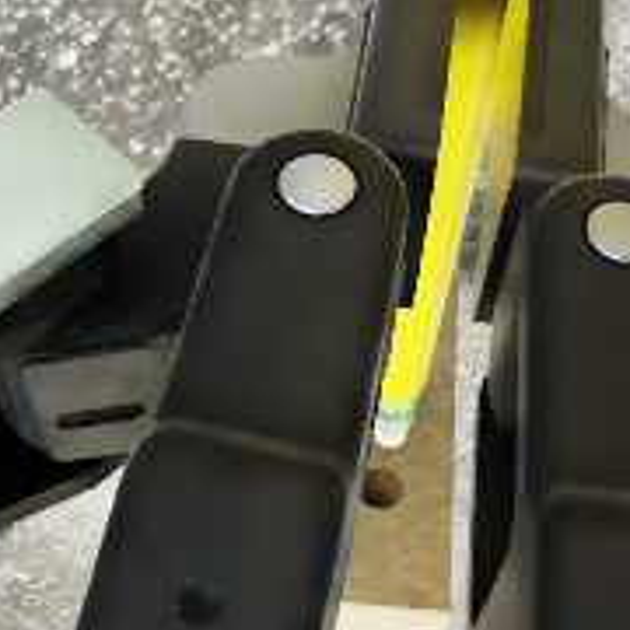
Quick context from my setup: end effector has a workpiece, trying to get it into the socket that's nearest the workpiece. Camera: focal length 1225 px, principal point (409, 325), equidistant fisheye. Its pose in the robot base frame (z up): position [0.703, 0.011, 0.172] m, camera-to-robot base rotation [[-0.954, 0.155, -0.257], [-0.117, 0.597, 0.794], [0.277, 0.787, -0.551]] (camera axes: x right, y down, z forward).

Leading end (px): (389, 432)
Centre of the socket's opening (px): (380, 488)
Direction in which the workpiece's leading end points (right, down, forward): [-0.09, 0.43, 0.90]
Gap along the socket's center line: 15.7 mm
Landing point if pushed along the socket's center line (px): (381, 475)
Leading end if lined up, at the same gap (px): (388, 447)
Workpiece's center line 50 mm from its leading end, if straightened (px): (423, 259)
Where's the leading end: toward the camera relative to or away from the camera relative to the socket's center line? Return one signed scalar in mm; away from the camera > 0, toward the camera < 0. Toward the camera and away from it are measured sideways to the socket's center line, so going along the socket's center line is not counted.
3.1
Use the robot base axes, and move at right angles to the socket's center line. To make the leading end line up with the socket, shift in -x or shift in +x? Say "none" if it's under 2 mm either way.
none
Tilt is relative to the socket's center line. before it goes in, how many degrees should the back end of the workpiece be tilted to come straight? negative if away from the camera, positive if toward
-11°
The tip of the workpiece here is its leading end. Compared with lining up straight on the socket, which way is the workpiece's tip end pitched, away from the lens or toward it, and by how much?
Away from the lens, 11°
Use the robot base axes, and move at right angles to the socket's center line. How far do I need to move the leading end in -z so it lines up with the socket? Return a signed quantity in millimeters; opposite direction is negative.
-2.9
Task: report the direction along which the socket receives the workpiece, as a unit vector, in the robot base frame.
[0.00, 1.00, 0.00]
